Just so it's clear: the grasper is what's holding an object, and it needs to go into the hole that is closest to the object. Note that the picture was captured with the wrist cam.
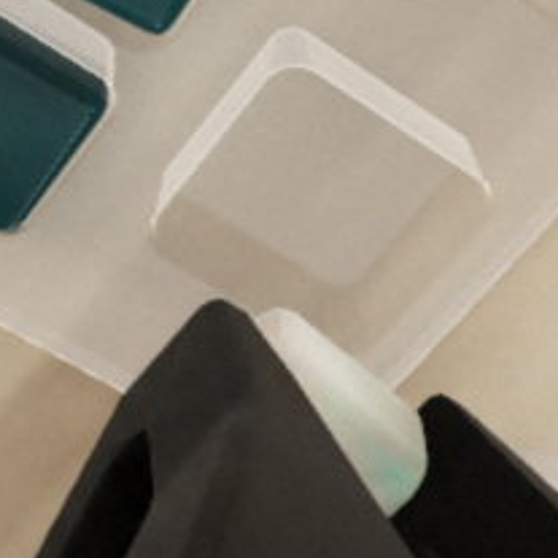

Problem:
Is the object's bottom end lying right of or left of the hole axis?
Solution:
left

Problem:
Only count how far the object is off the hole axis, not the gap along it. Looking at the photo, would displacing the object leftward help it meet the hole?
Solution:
No

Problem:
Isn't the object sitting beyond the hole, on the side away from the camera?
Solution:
Yes

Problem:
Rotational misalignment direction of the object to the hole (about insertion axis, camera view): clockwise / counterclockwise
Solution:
clockwise

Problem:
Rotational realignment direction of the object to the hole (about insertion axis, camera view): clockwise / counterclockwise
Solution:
counterclockwise

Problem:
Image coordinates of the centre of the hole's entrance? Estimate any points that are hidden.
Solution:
(321, 219)

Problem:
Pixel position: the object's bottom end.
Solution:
(285, 416)

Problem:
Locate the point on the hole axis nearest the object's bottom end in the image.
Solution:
(336, 396)
